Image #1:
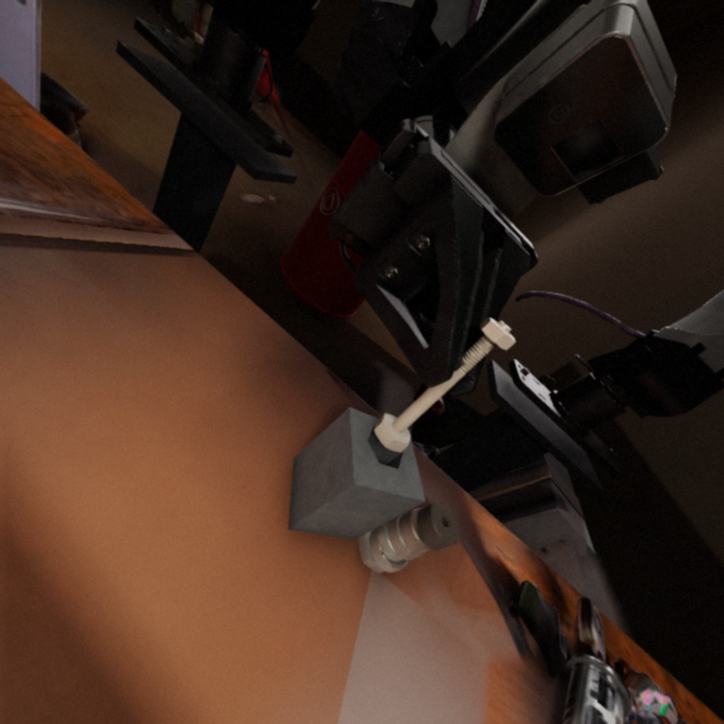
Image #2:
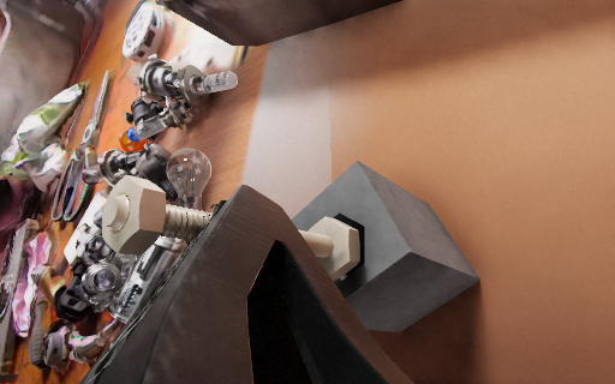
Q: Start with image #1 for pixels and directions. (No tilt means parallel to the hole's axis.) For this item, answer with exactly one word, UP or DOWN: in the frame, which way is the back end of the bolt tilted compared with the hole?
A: UP
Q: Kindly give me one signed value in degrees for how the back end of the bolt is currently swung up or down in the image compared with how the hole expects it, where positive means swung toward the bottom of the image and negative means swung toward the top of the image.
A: -5°
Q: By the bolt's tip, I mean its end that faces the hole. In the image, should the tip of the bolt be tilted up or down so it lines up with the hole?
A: up
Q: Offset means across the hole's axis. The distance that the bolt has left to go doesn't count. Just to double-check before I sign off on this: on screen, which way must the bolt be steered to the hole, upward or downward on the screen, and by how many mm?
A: Downward, 3 mm
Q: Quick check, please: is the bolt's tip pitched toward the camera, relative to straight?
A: Yes
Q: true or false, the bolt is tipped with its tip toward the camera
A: true
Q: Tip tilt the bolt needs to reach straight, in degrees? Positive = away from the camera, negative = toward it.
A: +5°
